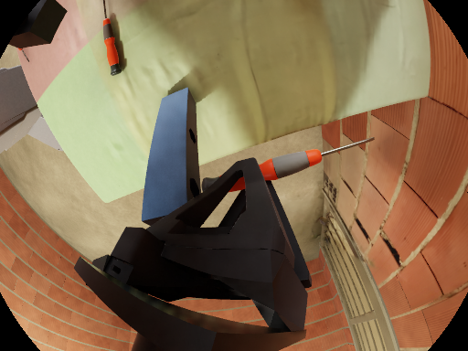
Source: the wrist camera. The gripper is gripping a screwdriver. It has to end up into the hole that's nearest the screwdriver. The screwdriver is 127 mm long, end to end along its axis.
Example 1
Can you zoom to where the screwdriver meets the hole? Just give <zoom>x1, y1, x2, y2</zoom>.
<zoom>170, 130, 290, 250</zoom>
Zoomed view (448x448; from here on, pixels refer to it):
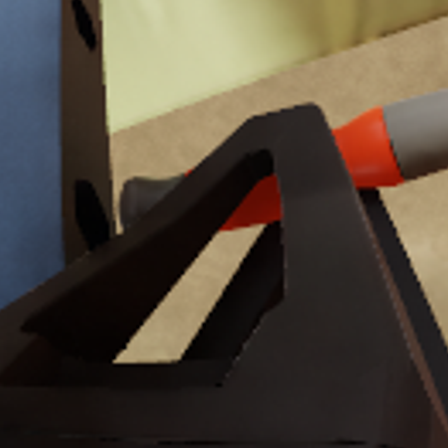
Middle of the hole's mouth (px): [93, 220]
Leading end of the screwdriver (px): [132, 220]
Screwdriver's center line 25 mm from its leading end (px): [247, 187]
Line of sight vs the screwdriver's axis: 62°
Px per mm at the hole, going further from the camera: 1.6
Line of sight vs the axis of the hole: 71°
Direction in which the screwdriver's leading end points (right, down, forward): [-0.91, 0.28, 0.31]
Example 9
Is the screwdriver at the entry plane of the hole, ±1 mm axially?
No
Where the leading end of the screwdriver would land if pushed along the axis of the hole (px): [96, 230]
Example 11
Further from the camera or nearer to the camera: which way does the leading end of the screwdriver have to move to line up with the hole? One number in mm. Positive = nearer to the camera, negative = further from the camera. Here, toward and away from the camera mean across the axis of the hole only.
0
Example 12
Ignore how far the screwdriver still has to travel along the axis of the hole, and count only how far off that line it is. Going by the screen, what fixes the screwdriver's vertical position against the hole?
Bring it higher
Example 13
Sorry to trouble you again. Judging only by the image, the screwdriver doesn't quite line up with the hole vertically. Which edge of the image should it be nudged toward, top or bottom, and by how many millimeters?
Top, 2 mm
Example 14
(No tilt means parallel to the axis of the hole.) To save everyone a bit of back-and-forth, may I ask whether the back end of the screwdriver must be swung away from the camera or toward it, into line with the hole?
Away
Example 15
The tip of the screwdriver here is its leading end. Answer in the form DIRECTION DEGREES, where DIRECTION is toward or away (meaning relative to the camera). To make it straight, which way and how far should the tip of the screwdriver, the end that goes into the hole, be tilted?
toward 12
